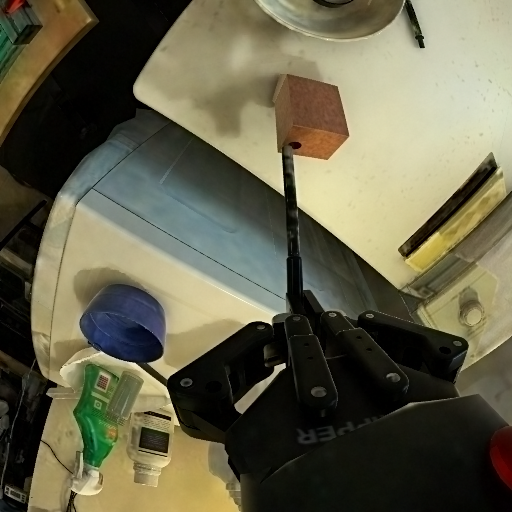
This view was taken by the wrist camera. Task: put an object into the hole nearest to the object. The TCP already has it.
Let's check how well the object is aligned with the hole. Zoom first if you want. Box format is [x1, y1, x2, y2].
[250, 100, 350, 200]
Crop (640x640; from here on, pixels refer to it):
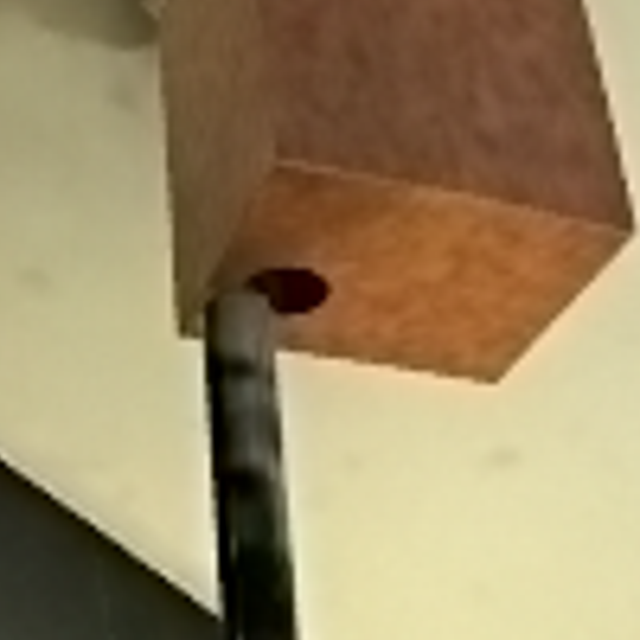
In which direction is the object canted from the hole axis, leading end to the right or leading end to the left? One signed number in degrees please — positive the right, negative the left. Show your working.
Leading end at (235, 302)
30 mm back along its center line: (254, 526)
If it were straight, that would be at (250, 526)
The difference has a component of 3.5 px to the right
At about 8.99 px/mm, that's 3.5 / 8.99 = 0.4 mm
Its back end leans asin(0.4 / 30) = 1° that way, so its leading end points to the left
Answer: -1
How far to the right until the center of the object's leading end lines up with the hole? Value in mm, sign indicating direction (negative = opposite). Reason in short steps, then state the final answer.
Leading end at (235, 302), hole at (284, 292)
Gap along the axis ≈ 3.9 mm
Pushed straight in, it lands at (233, 276)
Its miss has a component of 50.0 px to the left
Scale that way ≈ 8.32 px/mm
Offset = 50.0 / 8.32 = 6.0 mm
Answer: 6.0
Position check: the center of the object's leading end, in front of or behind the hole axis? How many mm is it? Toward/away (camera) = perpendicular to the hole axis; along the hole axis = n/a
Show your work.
Leading end at (235, 302), hole at (284, 292)
Gap along the axis ≈ 3.9 mm
Pushed straight in, it lands at (233, 276)
Its miss has a component of 19.2 px toward the viewer
Scale that way ≈ 4.52 px/mm
Offset = 19.2 / 4.52 = 4.2 mm
Answer: 4.2 mm in front
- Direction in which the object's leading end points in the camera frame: [-0.02, -0.99, 0.16]
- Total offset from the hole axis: 7.4 mm
